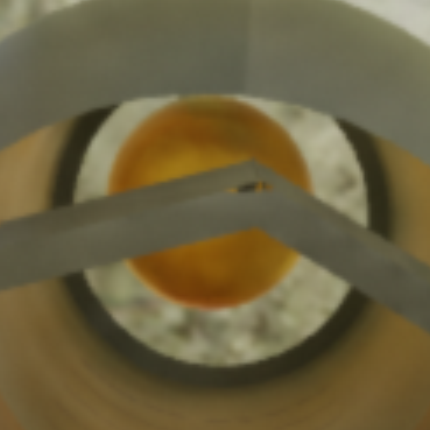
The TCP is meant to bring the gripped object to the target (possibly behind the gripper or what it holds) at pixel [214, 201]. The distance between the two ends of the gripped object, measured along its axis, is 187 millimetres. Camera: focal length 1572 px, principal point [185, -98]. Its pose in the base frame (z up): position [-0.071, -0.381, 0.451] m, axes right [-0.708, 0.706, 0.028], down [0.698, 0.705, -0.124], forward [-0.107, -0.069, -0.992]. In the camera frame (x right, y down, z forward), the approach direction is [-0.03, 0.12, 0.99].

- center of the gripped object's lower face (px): [220, 214]
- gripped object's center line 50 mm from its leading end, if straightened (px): [241, 244]
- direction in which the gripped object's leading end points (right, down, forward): [0.03, 0.12, 0.99]
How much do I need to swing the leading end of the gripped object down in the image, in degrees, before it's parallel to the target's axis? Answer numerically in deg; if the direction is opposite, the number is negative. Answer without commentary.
0.3
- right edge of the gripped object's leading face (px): [389, 214]
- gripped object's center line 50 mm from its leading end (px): [218, 246]
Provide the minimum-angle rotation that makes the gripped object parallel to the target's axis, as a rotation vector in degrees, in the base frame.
[-2, -2, 0]
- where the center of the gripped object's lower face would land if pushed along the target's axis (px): [214, 205]
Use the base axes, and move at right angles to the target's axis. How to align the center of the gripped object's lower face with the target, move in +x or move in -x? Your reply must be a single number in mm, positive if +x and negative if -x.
0
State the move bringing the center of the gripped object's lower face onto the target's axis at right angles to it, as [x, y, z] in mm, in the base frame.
[-0.4, -0.5, 0.0]
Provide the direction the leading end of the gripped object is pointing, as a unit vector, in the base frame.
[-0.04, 0.04, -1.00]
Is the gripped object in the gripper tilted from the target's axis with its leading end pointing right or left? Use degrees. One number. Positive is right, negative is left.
3.1
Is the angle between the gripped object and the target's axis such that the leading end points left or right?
right
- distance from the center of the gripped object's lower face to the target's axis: 1 mm
